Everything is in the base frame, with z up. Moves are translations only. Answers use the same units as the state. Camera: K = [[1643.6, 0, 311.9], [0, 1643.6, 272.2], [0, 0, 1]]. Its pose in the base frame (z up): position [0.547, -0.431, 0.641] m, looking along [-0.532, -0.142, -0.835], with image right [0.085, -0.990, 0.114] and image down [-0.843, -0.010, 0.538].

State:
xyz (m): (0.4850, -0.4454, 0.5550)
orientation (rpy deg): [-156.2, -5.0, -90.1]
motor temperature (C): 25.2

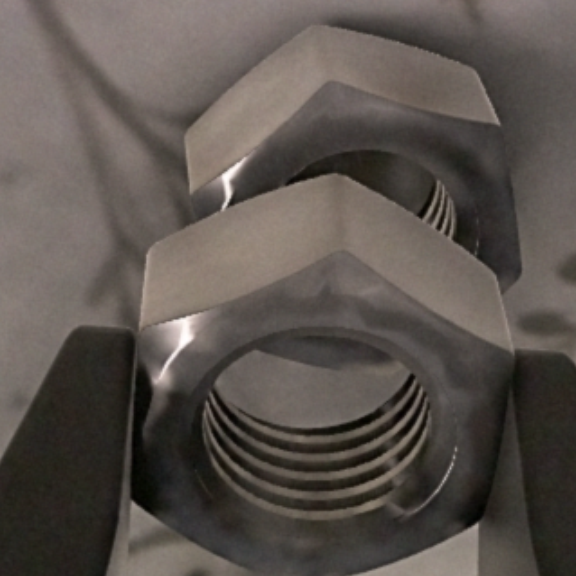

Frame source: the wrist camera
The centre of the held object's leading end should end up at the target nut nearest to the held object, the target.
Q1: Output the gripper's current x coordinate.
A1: 0.4850 m
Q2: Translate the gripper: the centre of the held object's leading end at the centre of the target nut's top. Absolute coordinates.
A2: (0.4858, -0.4502, 0.5449)
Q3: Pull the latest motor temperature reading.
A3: 25.2 C
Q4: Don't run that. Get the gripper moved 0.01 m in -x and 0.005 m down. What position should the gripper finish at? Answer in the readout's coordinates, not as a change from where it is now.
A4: (0.4750, -0.4454, 0.5500)
